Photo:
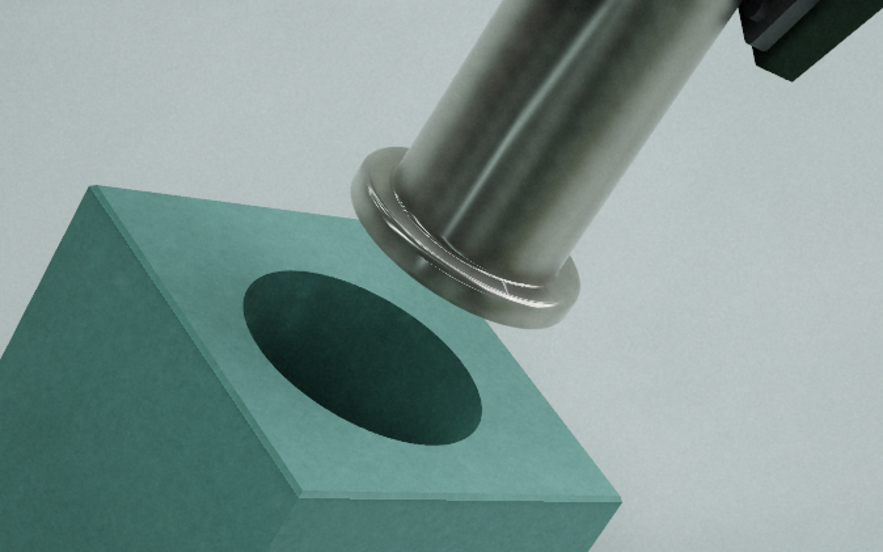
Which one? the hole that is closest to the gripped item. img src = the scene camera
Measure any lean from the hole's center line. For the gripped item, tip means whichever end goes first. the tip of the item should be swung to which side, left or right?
right

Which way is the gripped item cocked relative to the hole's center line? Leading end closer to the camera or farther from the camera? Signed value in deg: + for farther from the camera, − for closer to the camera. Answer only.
-1

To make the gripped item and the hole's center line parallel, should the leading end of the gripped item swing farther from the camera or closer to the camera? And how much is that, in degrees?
Farther, 1°

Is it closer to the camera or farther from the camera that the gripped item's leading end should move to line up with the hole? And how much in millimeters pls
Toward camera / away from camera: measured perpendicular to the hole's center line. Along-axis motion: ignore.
0 mm

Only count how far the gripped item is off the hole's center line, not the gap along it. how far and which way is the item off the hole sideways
3 mm right

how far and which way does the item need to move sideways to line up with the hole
3 mm left
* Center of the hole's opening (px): (365, 356)
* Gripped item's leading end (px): (458, 249)
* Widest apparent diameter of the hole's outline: 268 px
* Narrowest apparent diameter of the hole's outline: 125 px
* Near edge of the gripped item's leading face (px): (432, 295)
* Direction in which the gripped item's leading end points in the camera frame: [-0.55, 0.72, 0.43]
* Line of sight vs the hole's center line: 62°
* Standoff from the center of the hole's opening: 17 mm
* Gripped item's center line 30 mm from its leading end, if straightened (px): (604, 11)
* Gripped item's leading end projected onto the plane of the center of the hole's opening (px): (385, 370)
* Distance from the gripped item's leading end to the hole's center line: 3 mm
